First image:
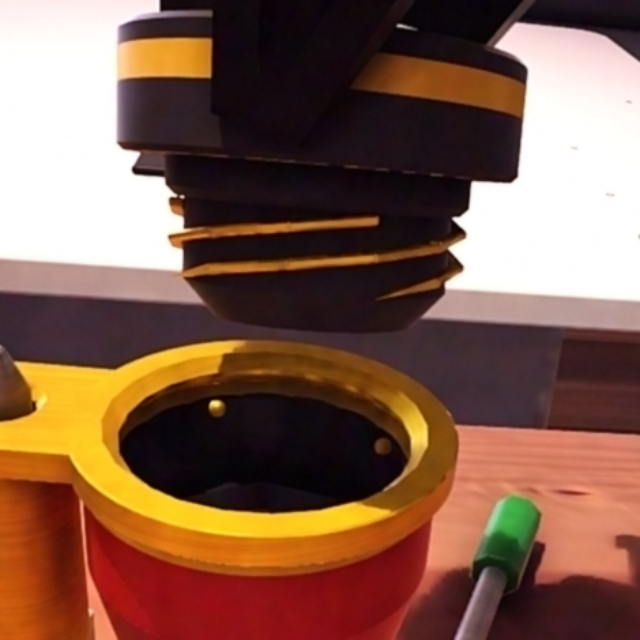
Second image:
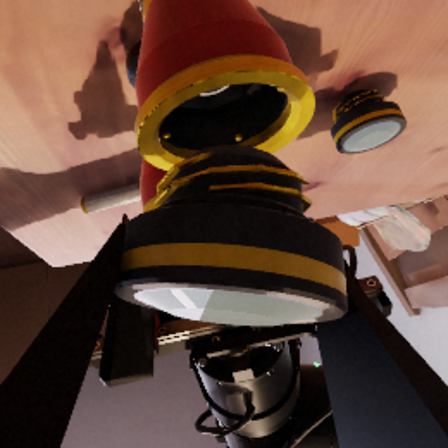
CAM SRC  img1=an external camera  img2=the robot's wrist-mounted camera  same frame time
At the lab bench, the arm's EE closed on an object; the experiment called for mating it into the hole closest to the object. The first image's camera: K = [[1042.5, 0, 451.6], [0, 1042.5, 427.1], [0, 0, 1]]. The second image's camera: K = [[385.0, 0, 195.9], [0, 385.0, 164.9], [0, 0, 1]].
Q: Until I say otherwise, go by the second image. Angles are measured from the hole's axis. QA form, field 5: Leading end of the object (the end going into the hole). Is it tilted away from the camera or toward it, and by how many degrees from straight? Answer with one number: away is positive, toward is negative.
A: 4.3°
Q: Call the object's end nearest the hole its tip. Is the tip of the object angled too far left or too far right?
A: Too far right
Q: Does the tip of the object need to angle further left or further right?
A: Further left
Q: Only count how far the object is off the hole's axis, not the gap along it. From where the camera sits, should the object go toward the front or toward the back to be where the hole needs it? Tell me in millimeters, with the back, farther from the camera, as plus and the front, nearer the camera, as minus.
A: +6 mm
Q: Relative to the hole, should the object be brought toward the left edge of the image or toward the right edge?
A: It should be brought toward the right edge.
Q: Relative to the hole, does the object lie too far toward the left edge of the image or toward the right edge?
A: It lies too far toward the left edge.
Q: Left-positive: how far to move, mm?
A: -1 mm
